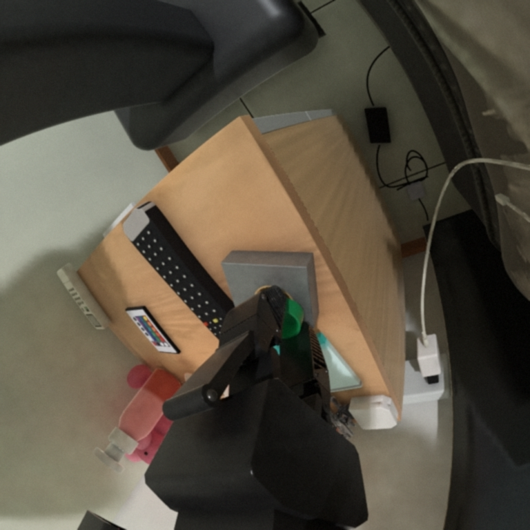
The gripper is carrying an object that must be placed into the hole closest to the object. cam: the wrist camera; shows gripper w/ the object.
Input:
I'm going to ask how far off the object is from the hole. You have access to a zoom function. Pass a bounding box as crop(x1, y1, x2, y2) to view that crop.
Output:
crop(230, 240, 340, 350)
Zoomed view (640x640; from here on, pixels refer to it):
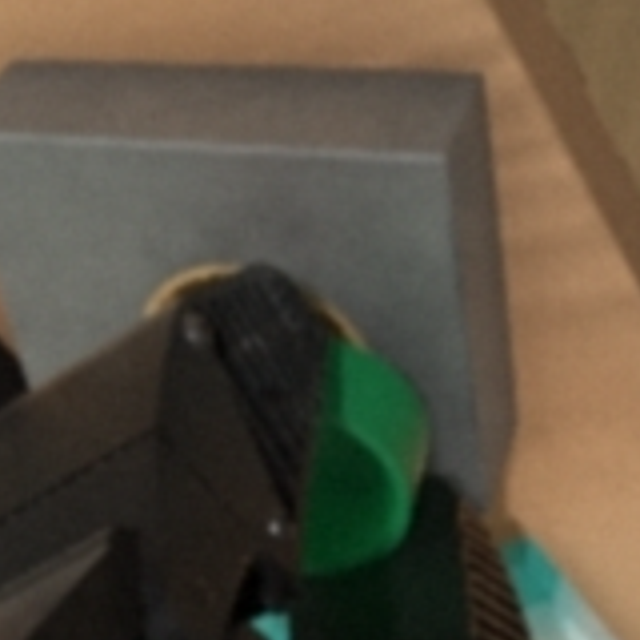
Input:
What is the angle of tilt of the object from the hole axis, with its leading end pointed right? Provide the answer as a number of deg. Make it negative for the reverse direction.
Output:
-3.9
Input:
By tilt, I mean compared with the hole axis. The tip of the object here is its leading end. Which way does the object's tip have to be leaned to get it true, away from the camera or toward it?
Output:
Toward
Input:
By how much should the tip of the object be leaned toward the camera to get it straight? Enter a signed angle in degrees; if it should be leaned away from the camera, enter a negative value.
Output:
5.2°
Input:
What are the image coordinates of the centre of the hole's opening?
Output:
[258, 367]
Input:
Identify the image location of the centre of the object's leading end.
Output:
[320, 416]
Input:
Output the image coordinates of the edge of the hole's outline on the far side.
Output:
[225, 436]
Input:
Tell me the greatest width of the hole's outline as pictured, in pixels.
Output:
232
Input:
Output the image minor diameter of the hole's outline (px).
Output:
159
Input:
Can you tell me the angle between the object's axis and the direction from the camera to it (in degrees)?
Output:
42.6
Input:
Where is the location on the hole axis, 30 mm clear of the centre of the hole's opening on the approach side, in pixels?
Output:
[175, 520]
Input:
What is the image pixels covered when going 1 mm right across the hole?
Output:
7.2
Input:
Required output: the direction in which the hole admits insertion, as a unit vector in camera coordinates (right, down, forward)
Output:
[0.37, -0.54, 0.76]
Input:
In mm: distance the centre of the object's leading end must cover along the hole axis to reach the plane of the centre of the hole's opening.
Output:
5 mm
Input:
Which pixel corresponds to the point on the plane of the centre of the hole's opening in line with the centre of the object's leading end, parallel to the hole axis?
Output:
[331, 393]
